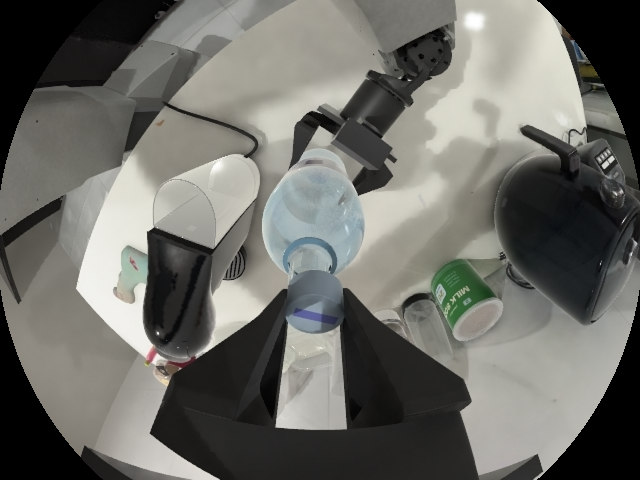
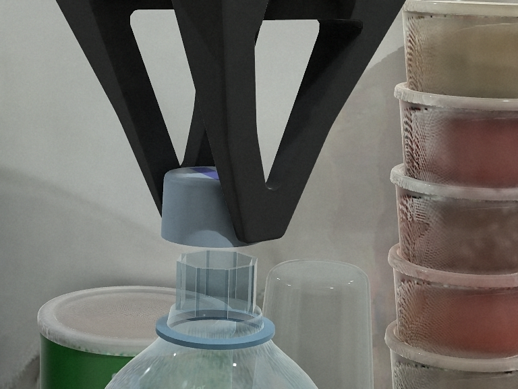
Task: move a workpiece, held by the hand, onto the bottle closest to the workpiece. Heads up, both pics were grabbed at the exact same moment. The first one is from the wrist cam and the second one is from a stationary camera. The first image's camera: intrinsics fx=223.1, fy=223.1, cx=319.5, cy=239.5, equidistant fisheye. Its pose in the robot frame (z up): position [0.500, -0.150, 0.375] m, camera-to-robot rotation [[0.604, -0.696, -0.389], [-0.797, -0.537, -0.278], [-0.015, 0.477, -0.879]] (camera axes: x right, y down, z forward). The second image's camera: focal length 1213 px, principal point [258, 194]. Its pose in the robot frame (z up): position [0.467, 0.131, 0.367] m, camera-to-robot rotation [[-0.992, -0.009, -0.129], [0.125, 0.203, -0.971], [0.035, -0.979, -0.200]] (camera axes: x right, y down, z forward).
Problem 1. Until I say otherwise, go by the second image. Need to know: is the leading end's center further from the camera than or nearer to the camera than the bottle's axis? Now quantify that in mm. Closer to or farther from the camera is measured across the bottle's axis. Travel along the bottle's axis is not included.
4.1 mm further
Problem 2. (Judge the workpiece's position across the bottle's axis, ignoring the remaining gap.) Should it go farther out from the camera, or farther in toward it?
Farther in toward the camera, 4.1 mm.
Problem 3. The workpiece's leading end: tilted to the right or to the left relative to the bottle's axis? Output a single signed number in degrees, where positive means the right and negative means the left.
-0.2
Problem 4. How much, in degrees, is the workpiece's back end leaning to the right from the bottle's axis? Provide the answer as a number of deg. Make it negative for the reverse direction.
+0.2
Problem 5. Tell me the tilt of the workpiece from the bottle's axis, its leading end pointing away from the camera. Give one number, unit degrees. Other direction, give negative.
-1.2
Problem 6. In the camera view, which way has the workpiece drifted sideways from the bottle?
To the left
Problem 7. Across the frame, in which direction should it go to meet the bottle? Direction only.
right
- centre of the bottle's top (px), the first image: [307, 282]
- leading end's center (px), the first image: [315, 291]
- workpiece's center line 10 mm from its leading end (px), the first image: [314, 305]
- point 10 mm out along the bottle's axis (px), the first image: [306, 295]
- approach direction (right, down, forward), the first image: [0.02, -0.48, 0.88]
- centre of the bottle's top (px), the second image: [217, 259]
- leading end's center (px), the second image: [212, 236]
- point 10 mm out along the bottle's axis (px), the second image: [218, 223]
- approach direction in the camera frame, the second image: [-0.03, 0.98, 0.20]
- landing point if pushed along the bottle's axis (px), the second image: [212, 255]
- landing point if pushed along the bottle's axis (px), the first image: [315, 285]
